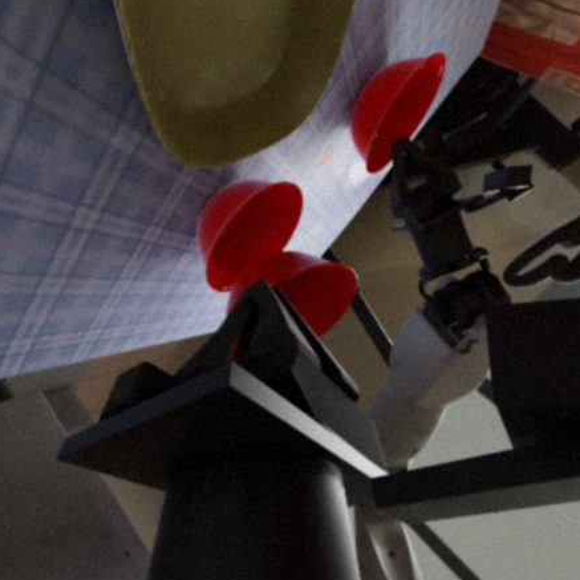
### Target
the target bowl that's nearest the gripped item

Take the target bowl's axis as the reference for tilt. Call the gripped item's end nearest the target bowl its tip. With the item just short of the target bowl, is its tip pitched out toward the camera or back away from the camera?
Back away from the camera
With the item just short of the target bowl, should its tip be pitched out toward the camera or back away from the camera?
Out toward the camera
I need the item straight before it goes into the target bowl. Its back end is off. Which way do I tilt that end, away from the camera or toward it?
Away from the camera.
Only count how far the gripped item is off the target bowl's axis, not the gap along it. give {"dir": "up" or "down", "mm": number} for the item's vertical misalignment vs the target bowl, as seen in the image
{"dir": "down", "mm": 19.4}
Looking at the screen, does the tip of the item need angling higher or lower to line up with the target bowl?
Lower
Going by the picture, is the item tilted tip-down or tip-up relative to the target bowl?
tip-up
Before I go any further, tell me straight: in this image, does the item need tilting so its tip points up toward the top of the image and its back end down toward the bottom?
No
